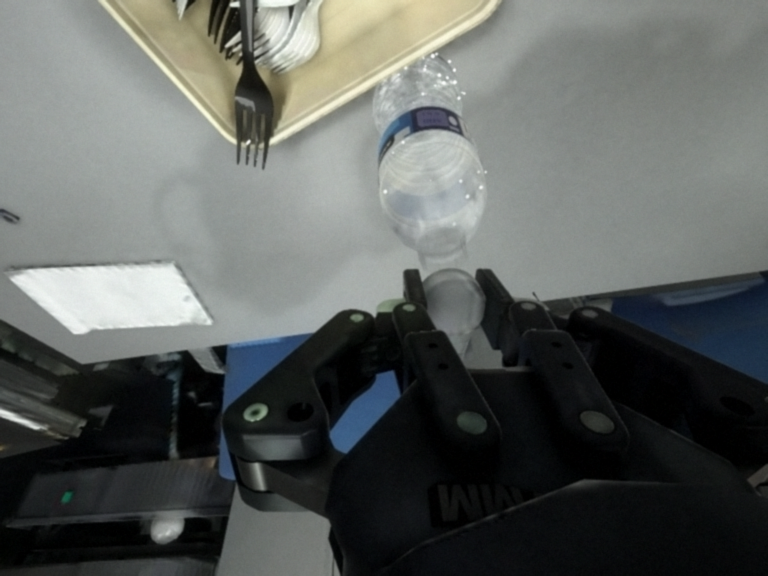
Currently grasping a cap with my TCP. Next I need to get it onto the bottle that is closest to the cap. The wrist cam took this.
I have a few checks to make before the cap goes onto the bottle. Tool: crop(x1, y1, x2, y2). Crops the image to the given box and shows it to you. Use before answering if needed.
crop(370, 230, 510, 370)
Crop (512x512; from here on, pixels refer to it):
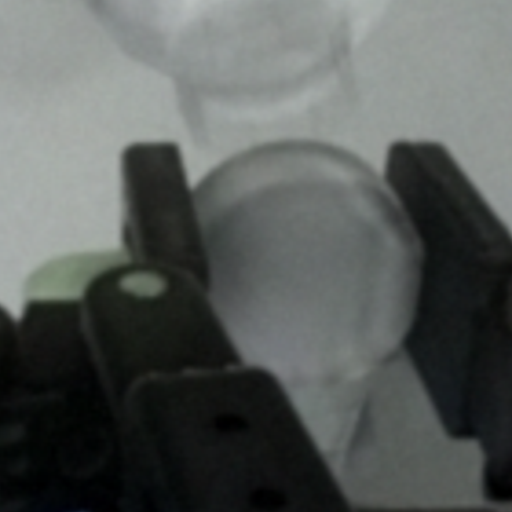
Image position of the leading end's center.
(285, 244)
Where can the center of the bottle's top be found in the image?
(269, 105)
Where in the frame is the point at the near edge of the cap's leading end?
(261, 140)
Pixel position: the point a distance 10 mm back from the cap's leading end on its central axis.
(299, 282)
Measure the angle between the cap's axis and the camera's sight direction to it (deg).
29
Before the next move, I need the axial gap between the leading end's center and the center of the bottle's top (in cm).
2.0
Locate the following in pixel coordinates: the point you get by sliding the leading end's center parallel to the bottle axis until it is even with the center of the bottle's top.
(265, 128)
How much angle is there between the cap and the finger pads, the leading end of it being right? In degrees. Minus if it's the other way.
0
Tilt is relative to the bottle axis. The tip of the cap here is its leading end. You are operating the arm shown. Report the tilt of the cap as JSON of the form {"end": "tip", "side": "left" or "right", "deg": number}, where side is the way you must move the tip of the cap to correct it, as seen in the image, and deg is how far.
{"end": "tip", "side": "right", "deg": 6}
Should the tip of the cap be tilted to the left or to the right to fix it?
The tip should be tilted to the right.
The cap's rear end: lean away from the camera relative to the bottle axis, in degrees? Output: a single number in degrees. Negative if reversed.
-24
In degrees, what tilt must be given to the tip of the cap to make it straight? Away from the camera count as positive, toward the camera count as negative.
-24°
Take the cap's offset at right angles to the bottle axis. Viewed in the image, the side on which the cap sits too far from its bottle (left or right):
Left
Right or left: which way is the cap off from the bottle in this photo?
It's off to the left.
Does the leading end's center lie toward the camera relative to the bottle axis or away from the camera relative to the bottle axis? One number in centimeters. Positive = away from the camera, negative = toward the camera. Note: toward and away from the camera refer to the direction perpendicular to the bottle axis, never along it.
0.4
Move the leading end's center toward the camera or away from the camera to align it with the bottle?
toward
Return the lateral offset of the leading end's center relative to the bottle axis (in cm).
0.5
